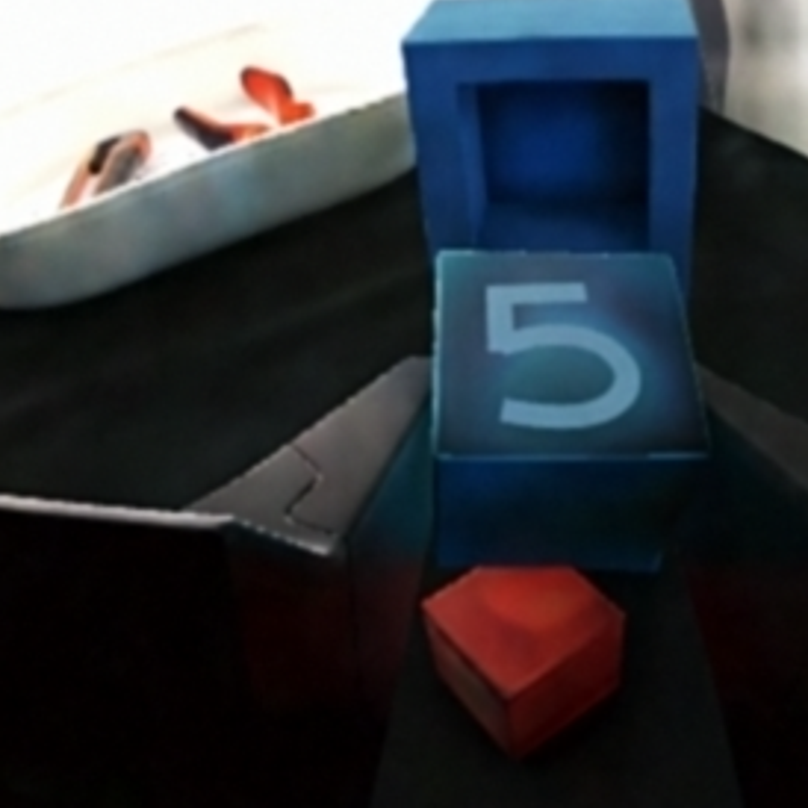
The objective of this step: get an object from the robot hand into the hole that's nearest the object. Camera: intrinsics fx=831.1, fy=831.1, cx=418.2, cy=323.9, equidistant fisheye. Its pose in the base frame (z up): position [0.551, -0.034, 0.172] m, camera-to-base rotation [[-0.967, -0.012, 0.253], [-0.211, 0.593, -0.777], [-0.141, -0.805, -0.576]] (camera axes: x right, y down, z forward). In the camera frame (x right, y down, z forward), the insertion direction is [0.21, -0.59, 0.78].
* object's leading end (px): (545, 325)
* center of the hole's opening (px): (557, 169)
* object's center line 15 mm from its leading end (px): (552, 416)
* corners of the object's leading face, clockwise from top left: (437, 248), (671, 252), (631, 387), (438, 386)
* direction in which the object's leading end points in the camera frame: [0.03, -0.77, 0.63]
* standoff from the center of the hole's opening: 35.5 mm
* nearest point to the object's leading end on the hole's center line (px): (539, 284)
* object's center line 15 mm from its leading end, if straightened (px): (534, 396)
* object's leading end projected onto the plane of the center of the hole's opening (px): (563, 203)
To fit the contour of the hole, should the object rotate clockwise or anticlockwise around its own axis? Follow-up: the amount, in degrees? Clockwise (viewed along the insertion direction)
anticlockwise, 8°
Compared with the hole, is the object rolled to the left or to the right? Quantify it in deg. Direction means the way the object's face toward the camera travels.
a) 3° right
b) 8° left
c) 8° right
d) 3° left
c
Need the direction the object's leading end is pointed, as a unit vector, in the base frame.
[0.14, -0.96, 0.25]
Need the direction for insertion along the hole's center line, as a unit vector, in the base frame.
[0.00, -1.00, 0.00]
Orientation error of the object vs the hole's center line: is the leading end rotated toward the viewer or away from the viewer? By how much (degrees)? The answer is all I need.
toward, 13°
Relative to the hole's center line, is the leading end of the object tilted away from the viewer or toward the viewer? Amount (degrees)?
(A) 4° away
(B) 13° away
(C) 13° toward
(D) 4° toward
C
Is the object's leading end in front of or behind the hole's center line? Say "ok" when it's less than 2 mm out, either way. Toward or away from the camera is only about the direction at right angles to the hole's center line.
behind
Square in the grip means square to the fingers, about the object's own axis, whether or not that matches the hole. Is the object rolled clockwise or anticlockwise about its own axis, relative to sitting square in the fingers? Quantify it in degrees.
clockwise, 1°
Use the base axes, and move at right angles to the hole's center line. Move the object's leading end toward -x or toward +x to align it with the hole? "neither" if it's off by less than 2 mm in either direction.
neither
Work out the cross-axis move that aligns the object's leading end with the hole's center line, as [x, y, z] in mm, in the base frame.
[0.5, 0.0, 6.7]
